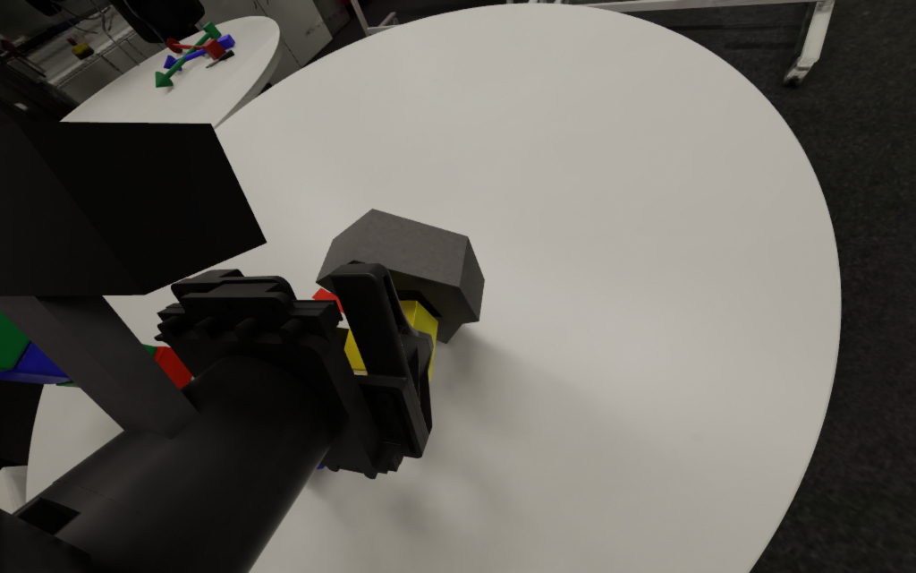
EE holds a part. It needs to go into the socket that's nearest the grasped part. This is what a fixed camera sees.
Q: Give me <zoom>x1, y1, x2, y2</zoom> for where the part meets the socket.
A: <zoom>330, 240, 480, 390</zoom>
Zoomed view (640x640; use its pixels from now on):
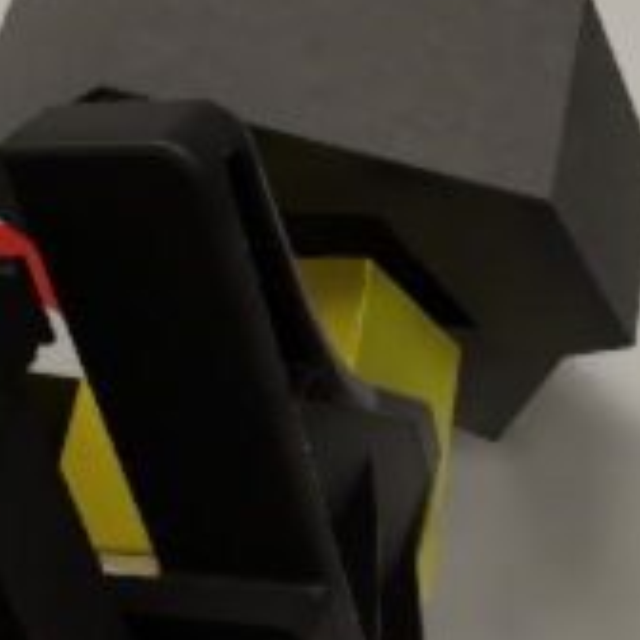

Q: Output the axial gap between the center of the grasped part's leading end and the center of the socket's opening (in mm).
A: 3.8

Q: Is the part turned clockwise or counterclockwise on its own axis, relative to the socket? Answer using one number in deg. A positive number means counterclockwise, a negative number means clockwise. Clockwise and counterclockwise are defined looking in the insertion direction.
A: -1

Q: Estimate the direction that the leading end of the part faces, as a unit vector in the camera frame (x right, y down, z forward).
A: [0.09, -0.91, 0.41]

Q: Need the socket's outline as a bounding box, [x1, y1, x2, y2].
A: [100, 204, 479, 328]

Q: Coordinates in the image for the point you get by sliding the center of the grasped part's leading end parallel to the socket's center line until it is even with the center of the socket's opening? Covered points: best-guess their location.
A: x=302, y=285

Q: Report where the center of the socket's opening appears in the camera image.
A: x=302, y=270

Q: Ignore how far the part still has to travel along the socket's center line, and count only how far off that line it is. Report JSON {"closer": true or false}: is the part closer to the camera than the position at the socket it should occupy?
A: {"closer": false}

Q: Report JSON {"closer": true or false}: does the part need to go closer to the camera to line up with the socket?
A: {"closer": true}

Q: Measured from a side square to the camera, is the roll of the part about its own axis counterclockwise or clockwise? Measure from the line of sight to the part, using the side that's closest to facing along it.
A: counterclockwise

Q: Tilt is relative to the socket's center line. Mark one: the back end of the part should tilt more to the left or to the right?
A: left

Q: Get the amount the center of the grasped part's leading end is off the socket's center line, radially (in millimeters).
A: 8.4
